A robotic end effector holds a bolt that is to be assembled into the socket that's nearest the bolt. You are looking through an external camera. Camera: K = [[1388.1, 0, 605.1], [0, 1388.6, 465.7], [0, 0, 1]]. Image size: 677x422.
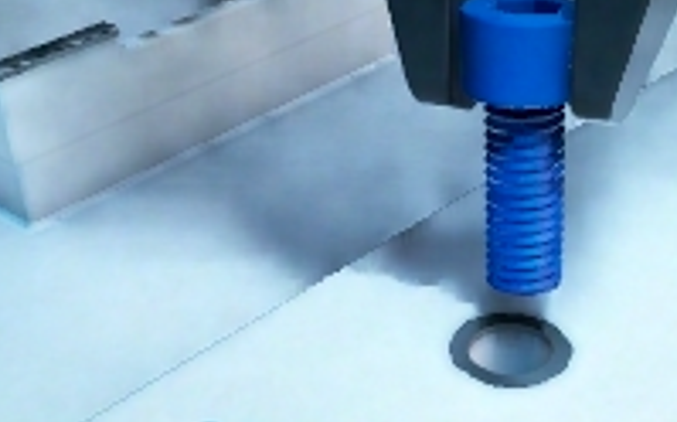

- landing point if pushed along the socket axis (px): (522, 323)
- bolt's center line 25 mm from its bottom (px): (525, 36)
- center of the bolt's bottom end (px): (524, 281)
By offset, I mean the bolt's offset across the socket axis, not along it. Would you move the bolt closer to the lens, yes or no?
Yes
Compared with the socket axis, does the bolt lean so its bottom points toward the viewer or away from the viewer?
toward
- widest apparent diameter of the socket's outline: 85 px
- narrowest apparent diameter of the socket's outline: 51 px
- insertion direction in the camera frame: [-0.06, 0.75, 0.66]
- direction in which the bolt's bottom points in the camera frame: [-0.04, 0.85, 0.53]
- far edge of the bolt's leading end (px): (524, 266)
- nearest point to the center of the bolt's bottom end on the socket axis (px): (511, 306)
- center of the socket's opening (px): (510, 348)
